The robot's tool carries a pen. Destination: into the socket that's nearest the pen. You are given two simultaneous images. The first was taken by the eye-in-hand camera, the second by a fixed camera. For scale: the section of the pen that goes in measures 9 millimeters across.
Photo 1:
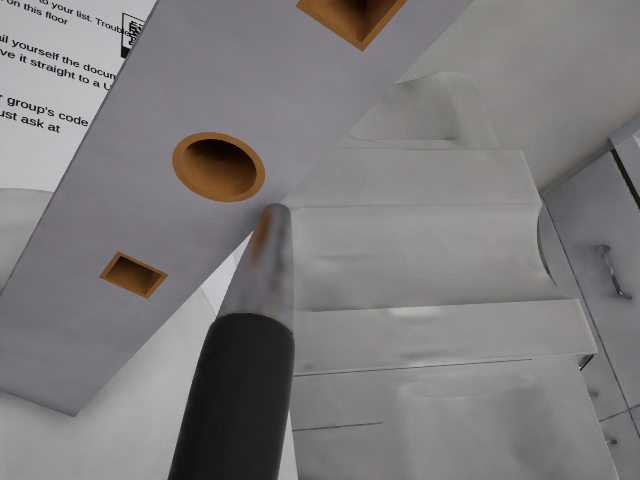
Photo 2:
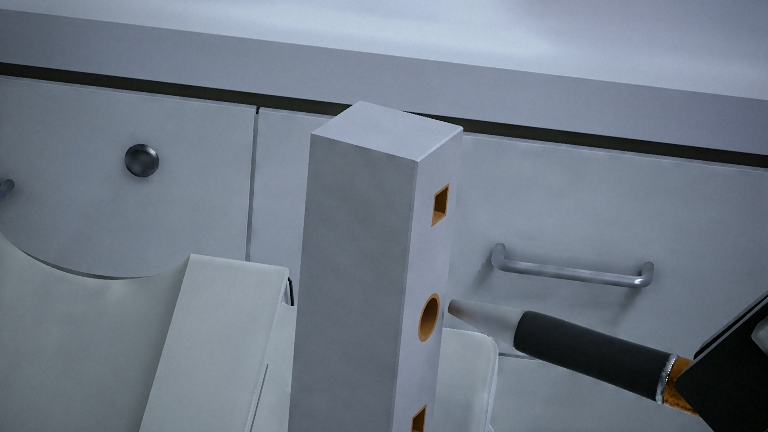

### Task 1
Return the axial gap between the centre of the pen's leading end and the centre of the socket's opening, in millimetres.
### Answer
1.4 mm

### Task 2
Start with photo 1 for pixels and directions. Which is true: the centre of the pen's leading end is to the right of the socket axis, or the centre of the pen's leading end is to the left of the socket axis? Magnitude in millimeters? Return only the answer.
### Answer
right, 8.7 mm

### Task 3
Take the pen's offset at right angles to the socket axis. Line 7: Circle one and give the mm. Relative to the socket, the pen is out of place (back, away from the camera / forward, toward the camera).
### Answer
Back, away from the camera, 3.3 mm

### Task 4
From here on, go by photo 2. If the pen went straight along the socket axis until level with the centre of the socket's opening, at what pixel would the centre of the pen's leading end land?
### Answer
(445, 304)

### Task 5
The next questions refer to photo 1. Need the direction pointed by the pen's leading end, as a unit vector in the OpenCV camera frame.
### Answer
[0.12, -0.79, 0.60]

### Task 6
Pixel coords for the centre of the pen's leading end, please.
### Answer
(277, 211)

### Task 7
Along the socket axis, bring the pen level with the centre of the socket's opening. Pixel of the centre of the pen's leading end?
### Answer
(279, 203)

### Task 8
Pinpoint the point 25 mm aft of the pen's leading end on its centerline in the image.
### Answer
(241, 389)

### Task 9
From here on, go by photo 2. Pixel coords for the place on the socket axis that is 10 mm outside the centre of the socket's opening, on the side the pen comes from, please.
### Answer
(467, 328)

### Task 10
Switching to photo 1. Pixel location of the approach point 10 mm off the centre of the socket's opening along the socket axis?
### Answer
(200, 226)

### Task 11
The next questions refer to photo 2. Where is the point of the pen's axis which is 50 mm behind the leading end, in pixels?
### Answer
(647, 372)

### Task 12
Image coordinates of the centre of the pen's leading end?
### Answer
(450, 305)

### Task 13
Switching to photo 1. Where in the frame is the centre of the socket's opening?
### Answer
(218, 169)

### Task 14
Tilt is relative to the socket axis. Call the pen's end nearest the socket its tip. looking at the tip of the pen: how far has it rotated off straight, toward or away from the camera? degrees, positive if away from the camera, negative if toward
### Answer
-4°

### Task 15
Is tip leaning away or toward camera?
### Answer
toward

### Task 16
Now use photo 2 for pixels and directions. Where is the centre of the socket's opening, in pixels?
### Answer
(428, 317)
